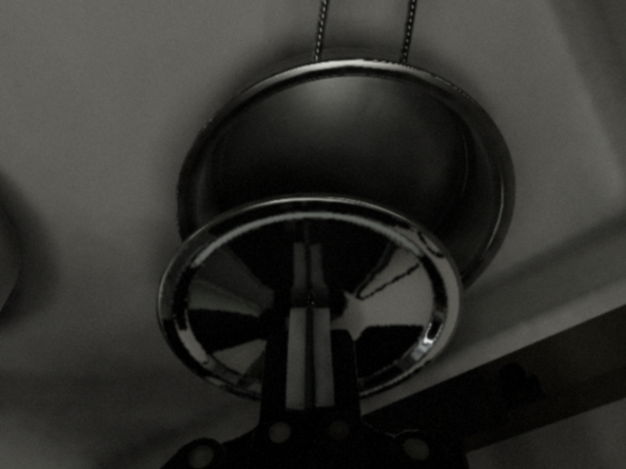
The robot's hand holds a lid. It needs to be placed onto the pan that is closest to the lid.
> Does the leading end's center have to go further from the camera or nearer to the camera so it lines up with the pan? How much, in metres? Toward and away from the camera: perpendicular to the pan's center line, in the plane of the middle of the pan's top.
nearer, 0.034 m
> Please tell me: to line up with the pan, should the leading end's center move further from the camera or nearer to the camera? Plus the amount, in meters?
nearer, 0.034 m
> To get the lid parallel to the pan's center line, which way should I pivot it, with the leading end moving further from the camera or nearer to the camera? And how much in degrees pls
further, 1 degree
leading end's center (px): (311, 314)
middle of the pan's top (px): (347, 226)
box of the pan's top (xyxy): [174, 58, 516, 337]
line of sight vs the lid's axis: 47 degrees
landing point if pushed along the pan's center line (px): (311, 310)
